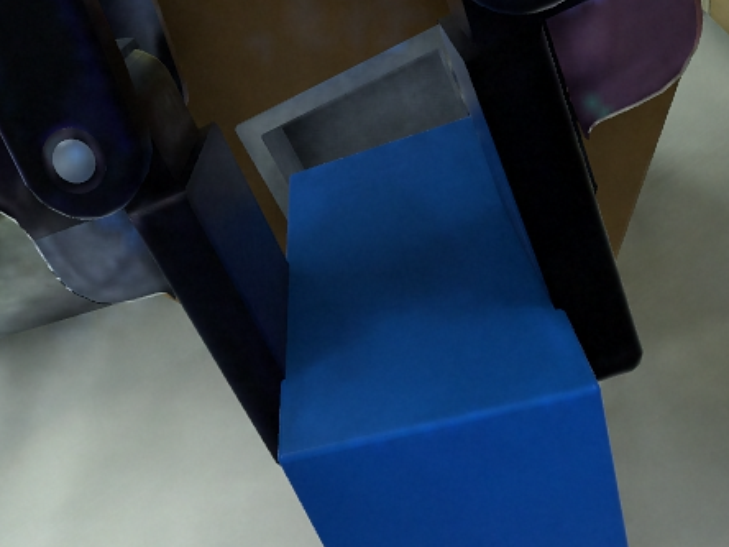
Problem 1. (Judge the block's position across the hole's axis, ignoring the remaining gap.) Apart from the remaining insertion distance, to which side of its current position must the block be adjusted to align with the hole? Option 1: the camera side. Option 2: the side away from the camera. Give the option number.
1
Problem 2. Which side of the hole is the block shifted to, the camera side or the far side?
The far side, 6 mm.
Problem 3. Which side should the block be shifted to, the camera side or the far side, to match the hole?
The camera side, 6 mm.
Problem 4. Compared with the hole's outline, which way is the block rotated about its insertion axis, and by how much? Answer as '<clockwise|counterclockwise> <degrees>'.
clockwise 7
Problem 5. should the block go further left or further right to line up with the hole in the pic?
further left
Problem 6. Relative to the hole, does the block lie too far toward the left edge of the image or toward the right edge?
It lies too far toward the right edge.
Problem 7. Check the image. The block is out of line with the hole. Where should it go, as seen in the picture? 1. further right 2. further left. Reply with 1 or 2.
2
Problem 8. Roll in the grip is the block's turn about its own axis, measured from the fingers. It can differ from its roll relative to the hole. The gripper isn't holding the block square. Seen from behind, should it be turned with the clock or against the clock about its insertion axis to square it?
It should be turned against the clock.
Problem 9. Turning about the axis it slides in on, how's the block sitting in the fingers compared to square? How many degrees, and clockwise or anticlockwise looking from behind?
5 degrees clockwise
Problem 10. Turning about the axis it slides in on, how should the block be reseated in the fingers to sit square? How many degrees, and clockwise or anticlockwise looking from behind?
5 degrees anticlockwise
